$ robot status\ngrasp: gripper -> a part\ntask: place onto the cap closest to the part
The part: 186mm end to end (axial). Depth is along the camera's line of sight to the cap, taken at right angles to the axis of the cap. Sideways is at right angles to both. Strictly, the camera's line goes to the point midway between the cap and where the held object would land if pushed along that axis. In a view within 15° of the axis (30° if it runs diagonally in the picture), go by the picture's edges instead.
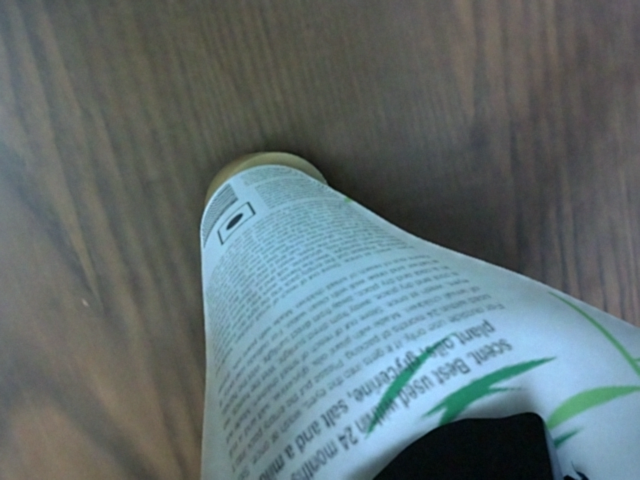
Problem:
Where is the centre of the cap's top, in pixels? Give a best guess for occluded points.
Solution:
(277, 215)

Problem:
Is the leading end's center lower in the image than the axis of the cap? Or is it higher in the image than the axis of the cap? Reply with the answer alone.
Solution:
lower

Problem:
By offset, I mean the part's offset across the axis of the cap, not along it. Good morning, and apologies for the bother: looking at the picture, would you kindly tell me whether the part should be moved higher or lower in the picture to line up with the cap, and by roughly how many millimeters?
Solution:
Higher, by 7 mm

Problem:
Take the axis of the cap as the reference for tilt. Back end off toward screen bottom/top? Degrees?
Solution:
Toward screen bottom, 9°

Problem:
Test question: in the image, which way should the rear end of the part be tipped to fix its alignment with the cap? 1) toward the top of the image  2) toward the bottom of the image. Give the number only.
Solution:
1

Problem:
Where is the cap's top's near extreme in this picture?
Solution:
(219, 191)

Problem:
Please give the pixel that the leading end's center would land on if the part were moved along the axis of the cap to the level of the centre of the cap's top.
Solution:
(261, 227)

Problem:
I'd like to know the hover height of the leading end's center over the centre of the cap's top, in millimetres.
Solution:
11

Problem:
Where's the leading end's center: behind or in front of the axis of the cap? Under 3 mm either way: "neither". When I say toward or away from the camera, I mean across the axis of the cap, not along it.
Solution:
in front

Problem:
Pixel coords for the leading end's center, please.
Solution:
(269, 231)

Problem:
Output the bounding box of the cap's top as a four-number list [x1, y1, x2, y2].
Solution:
[215, 152, 334, 275]

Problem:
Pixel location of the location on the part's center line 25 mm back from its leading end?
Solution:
(281, 251)

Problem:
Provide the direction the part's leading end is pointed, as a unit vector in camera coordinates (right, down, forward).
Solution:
[-0.23, -0.26, 0.94]

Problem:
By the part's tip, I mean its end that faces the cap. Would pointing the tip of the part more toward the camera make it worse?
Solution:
No

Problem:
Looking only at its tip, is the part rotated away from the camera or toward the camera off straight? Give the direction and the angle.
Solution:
Away from the camera, 5°

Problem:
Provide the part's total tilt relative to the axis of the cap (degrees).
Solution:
11

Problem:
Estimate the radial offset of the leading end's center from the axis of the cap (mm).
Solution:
8
